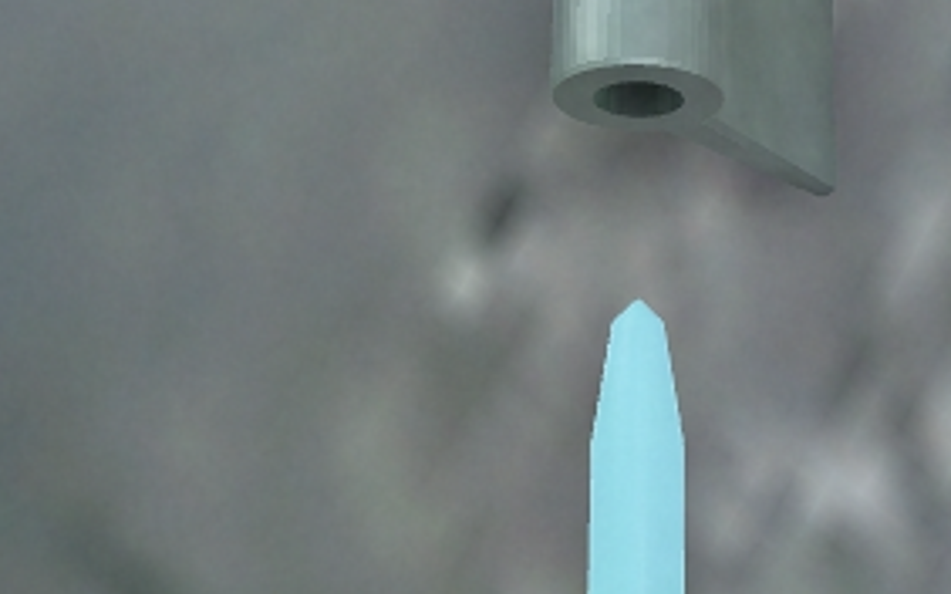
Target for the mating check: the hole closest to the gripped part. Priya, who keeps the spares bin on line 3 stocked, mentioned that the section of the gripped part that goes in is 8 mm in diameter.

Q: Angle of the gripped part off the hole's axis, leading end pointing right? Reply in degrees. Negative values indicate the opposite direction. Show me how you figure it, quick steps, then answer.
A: Leading end at [638, 298]
20 mm back along its center line: [636, 526]
If it were straight, that would be at [635, 527]
The difference has a component of 1.5 px right
At about 11.59 px/mm, that's 1.5 / 11.59 = 0.1 mm
Its tail end leans asin(0.1 / 20) = 0° that way
Final answer: 0
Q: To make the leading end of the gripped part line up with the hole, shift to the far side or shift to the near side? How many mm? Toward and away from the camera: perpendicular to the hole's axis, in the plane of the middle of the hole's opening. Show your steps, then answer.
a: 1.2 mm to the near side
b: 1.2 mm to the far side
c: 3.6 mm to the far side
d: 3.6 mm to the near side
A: Leading end at [638, 298], hole at [638, 100]
Gap along the axis ≈ 19.8 mm
Pushed straight in, it lands at [641, 84]
Its miss has a component of 15.3 px to the near side
Scale that way ≈ 4.22 px/mm
Offset = 15.3 / 4.22 = 3.6 mm
Final answer: c
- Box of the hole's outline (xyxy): [592, 81, 683, 117]
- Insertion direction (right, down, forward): [0.01, -0.99, 0.16]
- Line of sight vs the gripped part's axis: 83°
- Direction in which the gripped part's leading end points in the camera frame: [0.01, -1.00, 0.07]
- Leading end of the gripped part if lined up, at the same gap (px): [635, 306]
